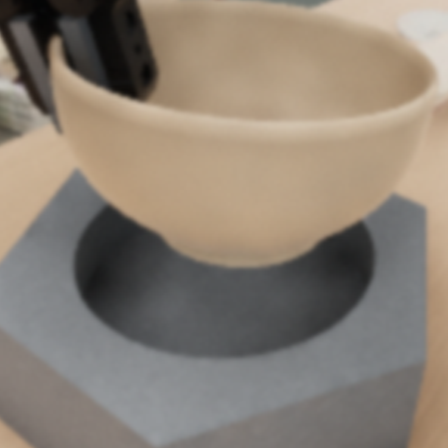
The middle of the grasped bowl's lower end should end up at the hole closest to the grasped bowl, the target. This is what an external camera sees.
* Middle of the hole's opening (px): [231, 246]
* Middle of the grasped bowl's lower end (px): [243, 219]
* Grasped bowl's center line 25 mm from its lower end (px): [248, 142]
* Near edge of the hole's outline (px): [225, 358]
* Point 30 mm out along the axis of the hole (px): [235, 156]
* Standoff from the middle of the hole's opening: 2.6 mm
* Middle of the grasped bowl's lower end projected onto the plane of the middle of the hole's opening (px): [242, 226]
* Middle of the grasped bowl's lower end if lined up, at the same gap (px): [232, 239]
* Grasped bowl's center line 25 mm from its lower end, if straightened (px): [246, 146]

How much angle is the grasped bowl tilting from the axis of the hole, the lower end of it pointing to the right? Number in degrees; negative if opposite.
-1

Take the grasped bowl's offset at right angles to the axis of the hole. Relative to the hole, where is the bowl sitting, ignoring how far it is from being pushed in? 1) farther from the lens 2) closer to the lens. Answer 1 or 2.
1

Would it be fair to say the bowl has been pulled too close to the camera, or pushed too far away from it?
pushed

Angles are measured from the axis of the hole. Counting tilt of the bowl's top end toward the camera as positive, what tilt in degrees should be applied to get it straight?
6°

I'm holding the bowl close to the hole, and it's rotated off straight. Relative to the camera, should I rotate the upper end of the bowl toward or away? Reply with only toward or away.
toward

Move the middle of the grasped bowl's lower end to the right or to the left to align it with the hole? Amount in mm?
2.8 mm left

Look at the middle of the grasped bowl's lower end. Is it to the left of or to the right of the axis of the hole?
Right
